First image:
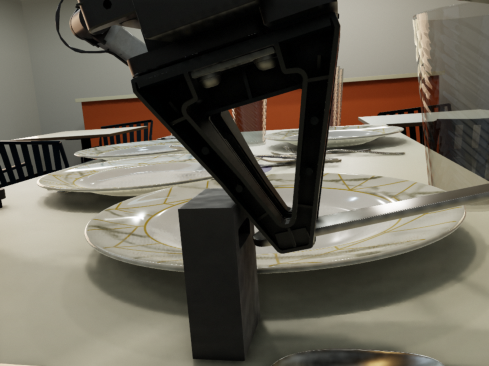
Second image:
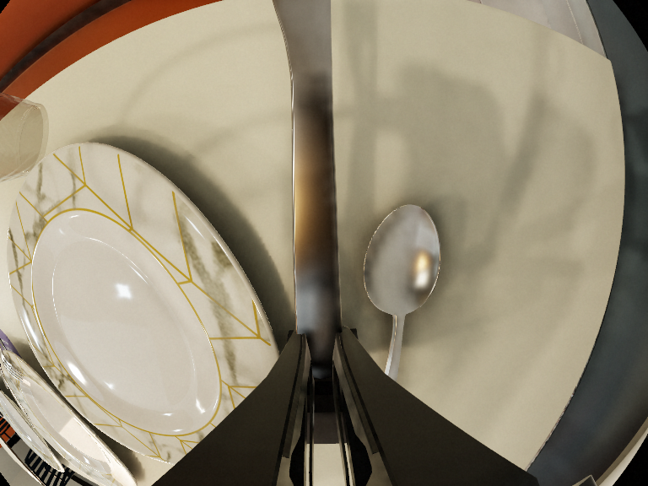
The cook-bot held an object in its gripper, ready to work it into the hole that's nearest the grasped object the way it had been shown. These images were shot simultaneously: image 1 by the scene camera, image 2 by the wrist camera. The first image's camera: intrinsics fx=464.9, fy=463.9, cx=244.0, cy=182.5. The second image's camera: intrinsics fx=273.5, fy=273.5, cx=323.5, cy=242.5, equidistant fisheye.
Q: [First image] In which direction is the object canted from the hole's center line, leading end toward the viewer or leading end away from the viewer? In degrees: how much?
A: away, 4 deg

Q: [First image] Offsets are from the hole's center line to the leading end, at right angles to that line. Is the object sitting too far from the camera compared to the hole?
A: Yes

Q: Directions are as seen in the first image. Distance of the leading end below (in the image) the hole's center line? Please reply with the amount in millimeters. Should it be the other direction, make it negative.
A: 3.1

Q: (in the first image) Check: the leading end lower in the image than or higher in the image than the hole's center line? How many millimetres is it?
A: lower, 3.1 mm
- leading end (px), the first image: [253, 239]
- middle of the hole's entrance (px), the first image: [244, 231]
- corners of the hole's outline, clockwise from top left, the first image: [249, 214], [250, 233], [239, 250], [237, 229]
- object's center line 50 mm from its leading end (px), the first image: [381, 212]
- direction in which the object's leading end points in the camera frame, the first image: [-0.94, 0.23, 0.24]
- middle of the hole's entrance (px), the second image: [326, 387]
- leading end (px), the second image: [321, 376]
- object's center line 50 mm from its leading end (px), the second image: [315, 269]
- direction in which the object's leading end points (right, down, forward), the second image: [0.03, 0.91, 0.42]
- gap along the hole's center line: 3.1 mm
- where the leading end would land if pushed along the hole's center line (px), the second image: [321, 381]
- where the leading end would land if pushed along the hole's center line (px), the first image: [246, 239]
